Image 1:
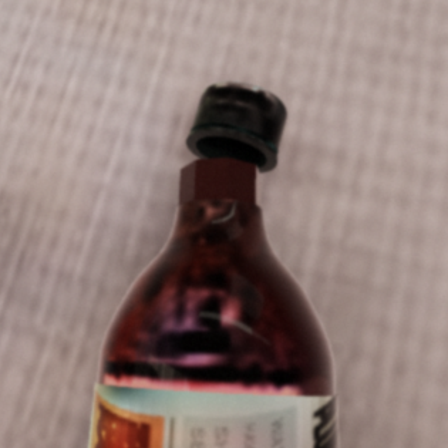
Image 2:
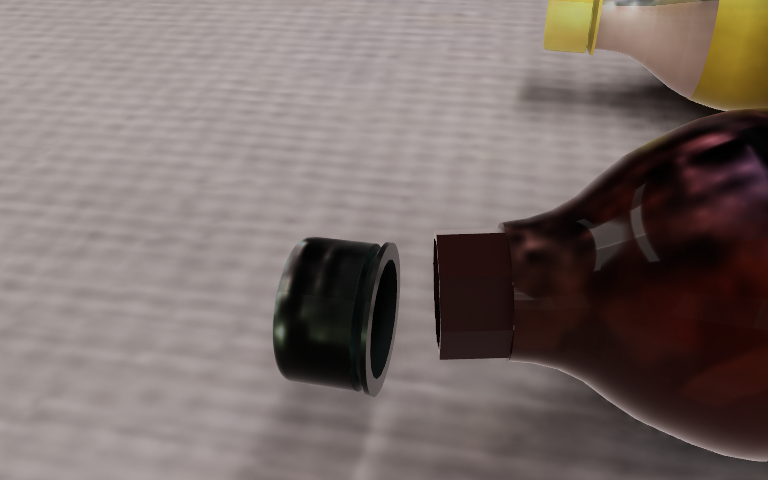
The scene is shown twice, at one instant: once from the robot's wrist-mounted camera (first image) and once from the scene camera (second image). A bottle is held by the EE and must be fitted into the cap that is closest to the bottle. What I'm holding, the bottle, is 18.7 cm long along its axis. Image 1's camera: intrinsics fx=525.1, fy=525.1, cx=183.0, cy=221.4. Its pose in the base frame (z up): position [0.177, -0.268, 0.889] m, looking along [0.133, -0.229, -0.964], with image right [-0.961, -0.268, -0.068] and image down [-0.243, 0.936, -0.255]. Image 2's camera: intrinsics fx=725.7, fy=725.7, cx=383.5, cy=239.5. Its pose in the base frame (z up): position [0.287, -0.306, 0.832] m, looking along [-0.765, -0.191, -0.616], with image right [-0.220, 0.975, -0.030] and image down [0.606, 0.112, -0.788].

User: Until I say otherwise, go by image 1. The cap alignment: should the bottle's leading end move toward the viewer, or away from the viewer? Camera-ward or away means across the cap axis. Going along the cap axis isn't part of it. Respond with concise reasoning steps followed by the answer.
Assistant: Image 1: leading end at (221, 172), cap at (231, 153)
Image 2: leading end at (436, 293), cap at (384, 318)
Let g be the gap along the axis, d the offset away from image 1's camera, and s the offset to the right in image 1
s ≈ -1.4 mm
In image 1 it looks 6.1 mm out along the axis: 0.93 g + 0.38 d = 6.1
In image 2 it looks -5.7 mm across the axis (down is positive): 0.77 d - 0.64 s = -5.7
Solving: g = 10.1 mm, d = -8.6 mm
Answer: away
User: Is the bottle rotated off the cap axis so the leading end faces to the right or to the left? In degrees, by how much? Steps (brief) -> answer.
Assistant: Leading end at (221, 172)
50 mm back along its center line: (215, 346)
If it were straight, that would be at (174, 339)
The difference has a component of 41.1 px to the right
At about 3.7 px/mm, that's 41.1 / 3.7 = 11.1 mm
Its back end leans asin(11.1 / 50) = 13° that way, so its leading end points to the left
Answer: left, 13 deg
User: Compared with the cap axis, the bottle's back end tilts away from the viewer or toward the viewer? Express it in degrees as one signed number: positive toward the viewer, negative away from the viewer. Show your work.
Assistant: If it were straight, the bottle would be seen about 70° from end-on
It's seen about 69° from end-on
Its back end leans 70 - 69 = 1° toward the viewer, so its leading end points away from the viewer
Answer: +1
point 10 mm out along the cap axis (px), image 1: (223, 182)
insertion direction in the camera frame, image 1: [0.27, -0.93, 0.24]
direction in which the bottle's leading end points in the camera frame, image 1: [0.05, -0.96, 0.27]
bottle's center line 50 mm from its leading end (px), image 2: (714, 283)
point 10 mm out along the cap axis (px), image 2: (435, 325)
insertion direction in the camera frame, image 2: [-0.97, -0.10, 0.20]
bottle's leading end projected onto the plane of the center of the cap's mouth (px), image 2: (381, 286)
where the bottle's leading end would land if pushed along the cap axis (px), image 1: (229, 141)
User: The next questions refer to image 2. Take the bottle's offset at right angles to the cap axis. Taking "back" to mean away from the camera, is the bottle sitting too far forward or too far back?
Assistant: too far forward
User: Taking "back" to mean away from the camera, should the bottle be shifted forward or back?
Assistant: back
